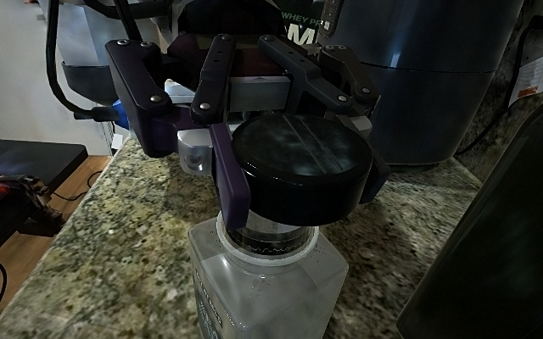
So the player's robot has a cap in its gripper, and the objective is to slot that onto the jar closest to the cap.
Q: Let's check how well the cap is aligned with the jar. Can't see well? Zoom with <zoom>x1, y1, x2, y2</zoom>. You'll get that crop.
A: <zoom>150, 29, 460, 339</zoom>
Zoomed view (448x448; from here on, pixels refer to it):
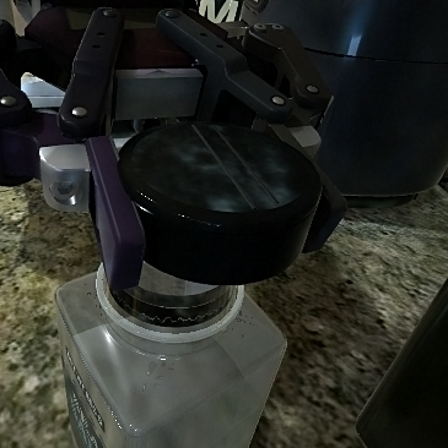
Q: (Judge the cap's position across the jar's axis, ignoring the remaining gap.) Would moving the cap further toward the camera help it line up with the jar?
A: No
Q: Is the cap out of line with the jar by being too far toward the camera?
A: Yes
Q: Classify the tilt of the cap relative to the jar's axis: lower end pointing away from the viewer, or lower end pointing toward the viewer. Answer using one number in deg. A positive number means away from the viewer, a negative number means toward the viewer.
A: -0.2
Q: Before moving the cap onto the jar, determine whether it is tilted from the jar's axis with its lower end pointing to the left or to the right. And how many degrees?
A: 0.2 degrees left
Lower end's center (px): (209, 218)
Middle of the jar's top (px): (174, 247)
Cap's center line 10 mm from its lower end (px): (214, 190)
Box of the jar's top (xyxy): [104, 207, 242, 299]
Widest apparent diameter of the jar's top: 138 px
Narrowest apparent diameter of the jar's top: 91 px
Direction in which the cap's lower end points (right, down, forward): [-0.08, 0.82, 0.57]
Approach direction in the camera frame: [-0.08, 0.82, 0.57]
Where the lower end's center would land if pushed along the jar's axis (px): (200, 278)
